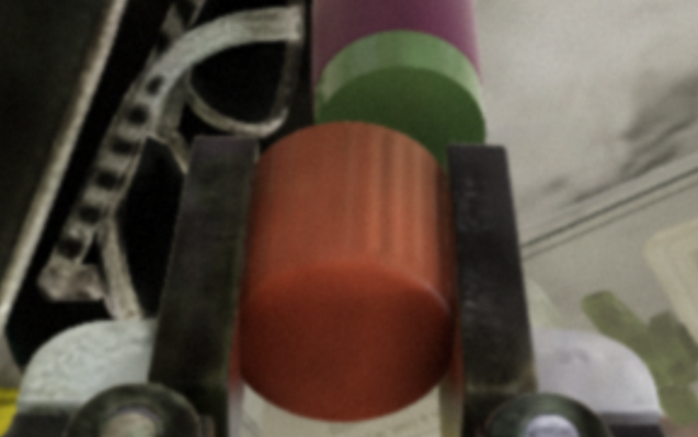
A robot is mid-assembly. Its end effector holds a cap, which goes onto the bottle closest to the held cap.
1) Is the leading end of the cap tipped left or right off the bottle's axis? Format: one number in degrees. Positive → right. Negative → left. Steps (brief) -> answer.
Leading end at (347, 204)
20 mm back along its center line: (342, 334)
If it were straight, that would be at (347, 332)
The difference has a component of 4.6 px left
At about 9.85 px/mm, that's 4.6 / 9.85 = 0.5 mm
Its rear end leans asin(0.5 / 20) = 1° that way, so its leading end points right
So: 1
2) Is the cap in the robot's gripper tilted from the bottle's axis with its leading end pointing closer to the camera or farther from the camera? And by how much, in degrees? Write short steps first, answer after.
If it were straight, the cap would be seen about 40° from end-on
It's seen about 41° from end-on
Its rear end leans 41 - 40 = 1° farther from the camera, so its leading end points closer to the camera
So: 1° closer
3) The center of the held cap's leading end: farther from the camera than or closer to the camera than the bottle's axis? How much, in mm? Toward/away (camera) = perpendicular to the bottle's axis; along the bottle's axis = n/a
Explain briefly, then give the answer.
Leading end at (347, 204), bottle at (400, 137)
Gap along the axis ≈ 10.2 mm
Pushed straight on, it lands at (347, 148)
Its miss has a component of 9.0 px farther from the camera
Scale that way ≈ 6.73 px/mm
Offset = 9.0 / 6.73 = 1.3 mm
So: 1.3 mm farther
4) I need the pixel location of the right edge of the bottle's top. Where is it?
(487, 135)
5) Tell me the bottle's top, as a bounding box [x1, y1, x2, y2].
[313, 66, 486, 205]
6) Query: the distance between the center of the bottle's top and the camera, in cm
17.8 cm
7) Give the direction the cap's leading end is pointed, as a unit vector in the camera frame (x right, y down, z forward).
[-0.03, -0.51, 0.86]
